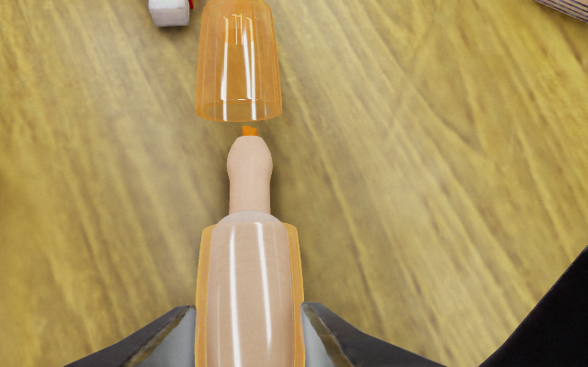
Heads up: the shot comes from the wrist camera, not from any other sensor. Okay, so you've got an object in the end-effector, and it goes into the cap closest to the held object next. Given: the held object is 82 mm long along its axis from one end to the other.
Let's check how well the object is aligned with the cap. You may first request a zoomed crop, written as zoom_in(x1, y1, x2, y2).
zoom_in(140, 60, 350, 270)
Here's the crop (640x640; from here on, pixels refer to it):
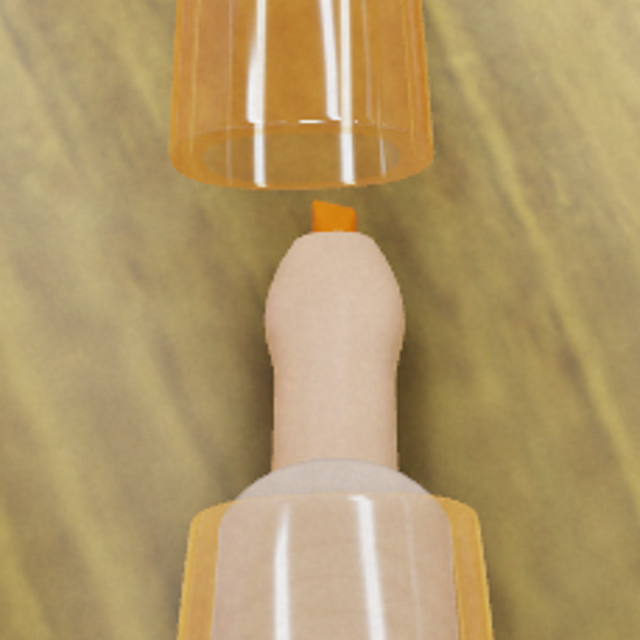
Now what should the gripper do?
Swing the object's rear end 10° away from the camera, pivoting on its leading end. Move the object 3.0 mm left and 4.0 mm toward the camera. Then guide it straight in.
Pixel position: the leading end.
(333, 201)
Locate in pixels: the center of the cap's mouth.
(301, 158)
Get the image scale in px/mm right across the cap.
10.6
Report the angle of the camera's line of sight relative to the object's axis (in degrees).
57
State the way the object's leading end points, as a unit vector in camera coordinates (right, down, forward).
[-0.04, -0.90, 0.44]
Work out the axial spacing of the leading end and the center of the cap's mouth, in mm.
2.8
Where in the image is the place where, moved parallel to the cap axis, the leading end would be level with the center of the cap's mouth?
(333, 175)
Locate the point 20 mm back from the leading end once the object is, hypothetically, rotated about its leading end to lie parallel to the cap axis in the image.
(338, 399)
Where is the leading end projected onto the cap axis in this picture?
(302, 185)
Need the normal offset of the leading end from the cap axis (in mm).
5.0
